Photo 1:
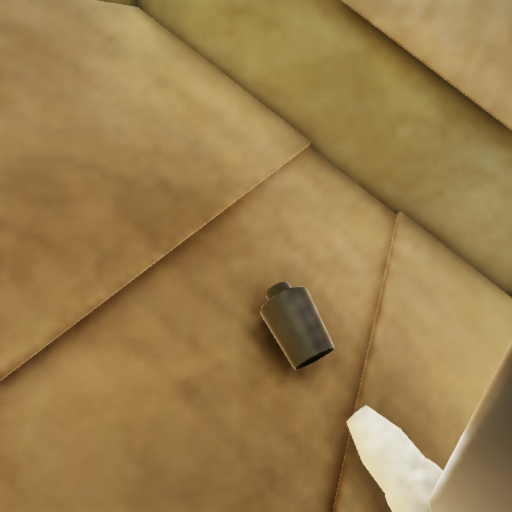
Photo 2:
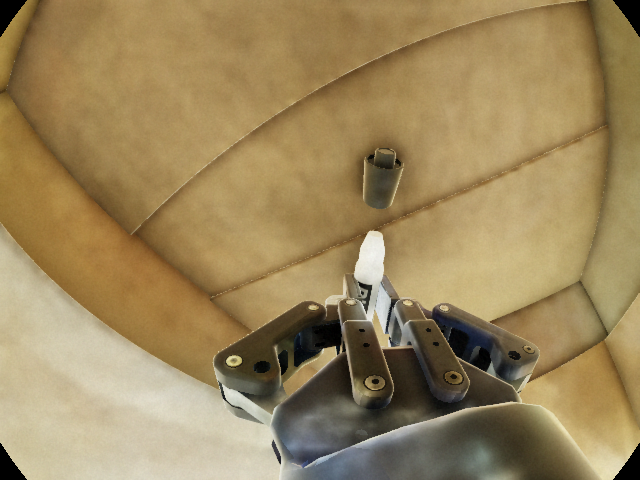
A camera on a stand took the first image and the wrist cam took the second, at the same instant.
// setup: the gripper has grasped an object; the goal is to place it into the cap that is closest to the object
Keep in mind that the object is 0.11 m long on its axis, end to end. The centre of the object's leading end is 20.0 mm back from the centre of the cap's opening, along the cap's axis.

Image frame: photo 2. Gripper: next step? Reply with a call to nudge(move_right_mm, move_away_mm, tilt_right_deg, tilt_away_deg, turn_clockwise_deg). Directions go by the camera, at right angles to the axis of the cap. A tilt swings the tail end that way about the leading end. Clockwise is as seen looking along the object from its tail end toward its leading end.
nudge(-2.3, 2.5, -3, 15, 0)
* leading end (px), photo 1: (356, 414)
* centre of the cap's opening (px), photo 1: (314, 358)
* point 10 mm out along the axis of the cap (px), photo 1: (330, 387)
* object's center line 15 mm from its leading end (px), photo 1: (395, 463)
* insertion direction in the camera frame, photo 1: [-0.42, -0.79, 0.44]
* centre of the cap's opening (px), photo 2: (377, 200)
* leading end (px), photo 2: (375, 233)
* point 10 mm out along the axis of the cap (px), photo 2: (374, 215)
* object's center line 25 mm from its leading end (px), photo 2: (369, 271)
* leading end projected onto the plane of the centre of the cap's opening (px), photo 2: (381, 203)
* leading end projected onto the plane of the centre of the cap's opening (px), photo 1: (322, 353)

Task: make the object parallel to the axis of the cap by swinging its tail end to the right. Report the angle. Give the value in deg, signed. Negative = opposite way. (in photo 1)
-10
